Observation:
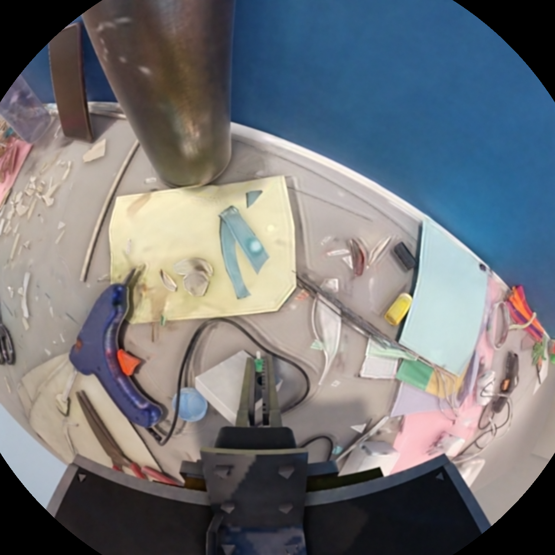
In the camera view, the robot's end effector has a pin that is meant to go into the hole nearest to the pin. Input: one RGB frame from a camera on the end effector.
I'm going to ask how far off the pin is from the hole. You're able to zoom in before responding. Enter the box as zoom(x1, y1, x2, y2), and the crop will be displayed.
zoom(210, 300, 310, 400)
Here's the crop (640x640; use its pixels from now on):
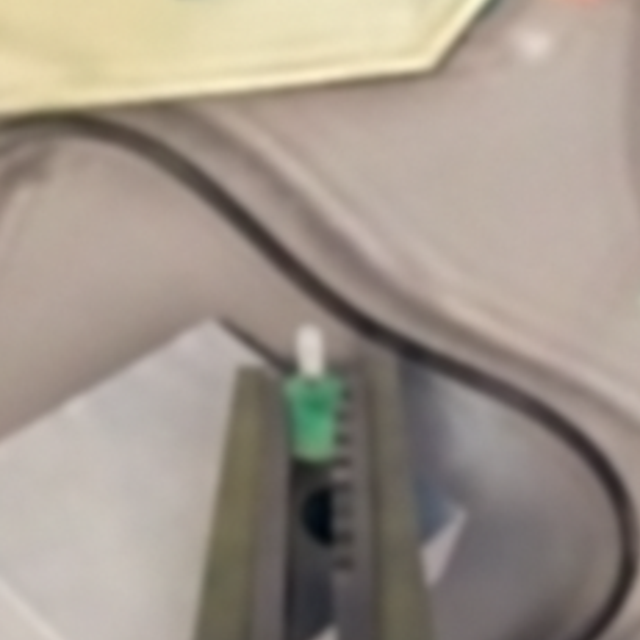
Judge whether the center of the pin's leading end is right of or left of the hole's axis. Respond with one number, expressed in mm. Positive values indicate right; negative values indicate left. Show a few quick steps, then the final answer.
Leading end at (318, 444), hole at (342, 518)
Gap along the axis ≈ 10.9 mm
Pushed straight in, it lands at (302, 500)
Its miss has a component of 43.5 px left
Scale that way ≈ 8.23 px/mm
Offset = 43.5 / 8.23 = 5.3 mm
Answer: -5.3
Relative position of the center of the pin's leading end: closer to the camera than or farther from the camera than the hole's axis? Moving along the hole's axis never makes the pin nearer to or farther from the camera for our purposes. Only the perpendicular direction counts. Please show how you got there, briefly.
Leading end at (318, 444), hole at (342, 518)
Gap along the axis ≈ 10.9 mm
Pushed straight in, it lands at (302, 500)
Its miss has a component of 6.4 px farther from the camera
Scale that way ≈ 6.14 px/mm
Offset = 6.4 / 6.14 = 1.0 mm
Answer: farther
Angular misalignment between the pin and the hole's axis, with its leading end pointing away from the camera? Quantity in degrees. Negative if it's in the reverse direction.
-7
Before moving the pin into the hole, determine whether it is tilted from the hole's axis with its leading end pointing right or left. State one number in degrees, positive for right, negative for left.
16
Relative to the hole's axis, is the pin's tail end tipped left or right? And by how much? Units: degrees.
left, 16 deg
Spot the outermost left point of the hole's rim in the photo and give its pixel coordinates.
(308, 508)
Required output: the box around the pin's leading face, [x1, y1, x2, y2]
[288, 426, 347, 462]
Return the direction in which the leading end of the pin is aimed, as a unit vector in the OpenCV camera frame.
[0.02, 0.96, 0.27]
